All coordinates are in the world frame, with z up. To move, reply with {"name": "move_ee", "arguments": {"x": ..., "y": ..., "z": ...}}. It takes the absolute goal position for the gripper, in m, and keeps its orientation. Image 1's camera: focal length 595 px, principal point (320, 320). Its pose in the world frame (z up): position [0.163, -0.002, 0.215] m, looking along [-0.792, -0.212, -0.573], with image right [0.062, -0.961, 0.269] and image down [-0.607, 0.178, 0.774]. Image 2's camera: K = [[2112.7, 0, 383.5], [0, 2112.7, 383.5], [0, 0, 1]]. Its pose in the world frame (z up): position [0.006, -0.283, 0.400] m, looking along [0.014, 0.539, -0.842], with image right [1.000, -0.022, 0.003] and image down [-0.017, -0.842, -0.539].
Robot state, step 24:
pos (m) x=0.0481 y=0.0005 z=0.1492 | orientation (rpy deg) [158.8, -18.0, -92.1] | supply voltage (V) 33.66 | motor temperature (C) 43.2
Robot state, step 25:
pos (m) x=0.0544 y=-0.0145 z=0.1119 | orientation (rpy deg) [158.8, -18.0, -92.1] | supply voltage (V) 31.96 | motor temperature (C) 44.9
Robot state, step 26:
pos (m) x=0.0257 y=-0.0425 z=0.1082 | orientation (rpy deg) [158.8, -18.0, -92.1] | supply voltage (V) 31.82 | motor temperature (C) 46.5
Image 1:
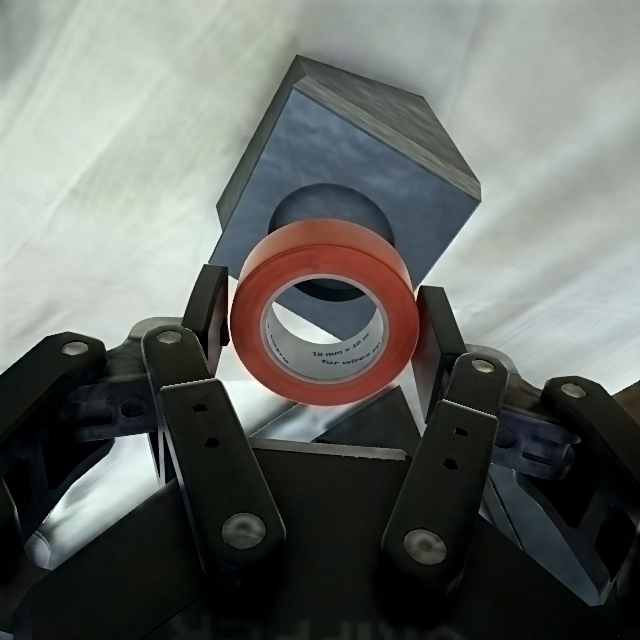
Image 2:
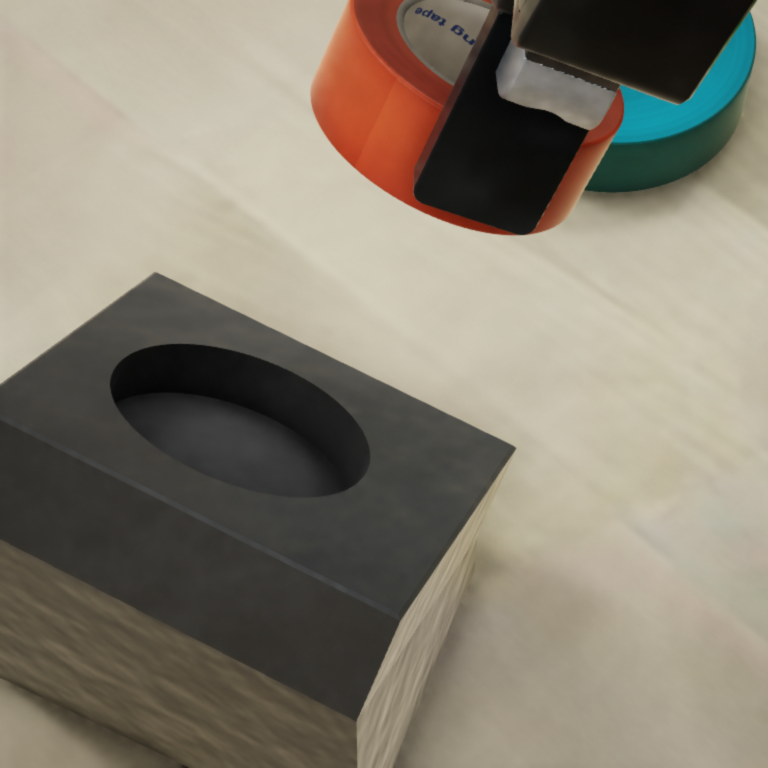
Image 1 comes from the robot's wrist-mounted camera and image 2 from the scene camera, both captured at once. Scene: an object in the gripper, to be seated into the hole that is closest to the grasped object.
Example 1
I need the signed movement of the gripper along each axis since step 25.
x=-0.0287 y=-0.0280 z=-0.0037
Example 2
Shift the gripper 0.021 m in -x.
{"name": "move_ee", "arguments": {"x": 0.0047, "y": -0.0425, "z": 0.1082}}
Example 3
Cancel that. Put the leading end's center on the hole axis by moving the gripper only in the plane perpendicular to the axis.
{"name": "move_ee", "arguments": {"x": 0.0113, "y": -0.0311, "z": 0.1079}}
